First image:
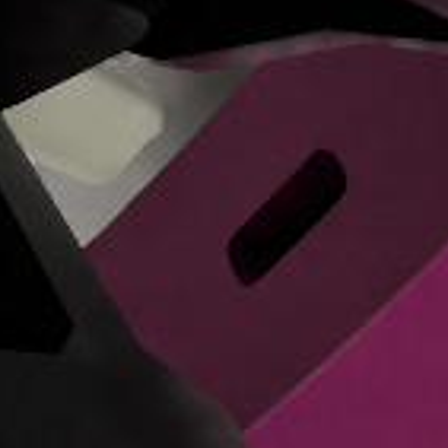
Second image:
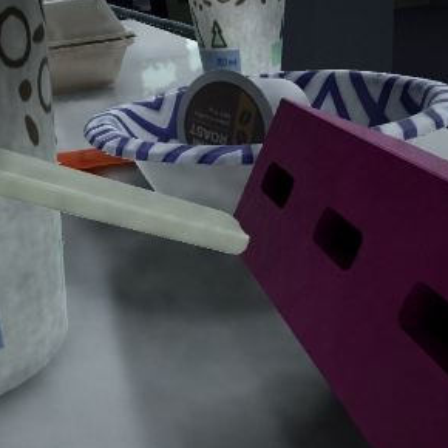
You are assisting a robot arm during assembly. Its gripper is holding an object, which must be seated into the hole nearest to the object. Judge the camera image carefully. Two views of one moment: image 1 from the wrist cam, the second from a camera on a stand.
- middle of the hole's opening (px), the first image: (285, 217)
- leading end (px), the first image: (136, 145)
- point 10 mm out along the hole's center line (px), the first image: (215, 183)
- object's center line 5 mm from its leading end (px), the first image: (96, 125)
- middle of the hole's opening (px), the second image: (336, 237)
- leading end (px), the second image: (241, 235)
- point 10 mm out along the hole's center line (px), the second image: (284, 222)
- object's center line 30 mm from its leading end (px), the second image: (57, 186)
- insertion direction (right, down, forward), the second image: [0.92, 0.27, 0.28]
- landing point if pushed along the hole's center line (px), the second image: (331, 261)
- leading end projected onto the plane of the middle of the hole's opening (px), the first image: (259, 206)
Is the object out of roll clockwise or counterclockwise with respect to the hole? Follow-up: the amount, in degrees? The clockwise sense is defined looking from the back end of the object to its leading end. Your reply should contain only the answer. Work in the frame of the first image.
clockwise, 1°
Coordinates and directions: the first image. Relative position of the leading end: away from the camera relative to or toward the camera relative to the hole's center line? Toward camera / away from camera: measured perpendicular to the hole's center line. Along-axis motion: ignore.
away
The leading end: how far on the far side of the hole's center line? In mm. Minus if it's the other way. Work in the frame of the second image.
-0.8
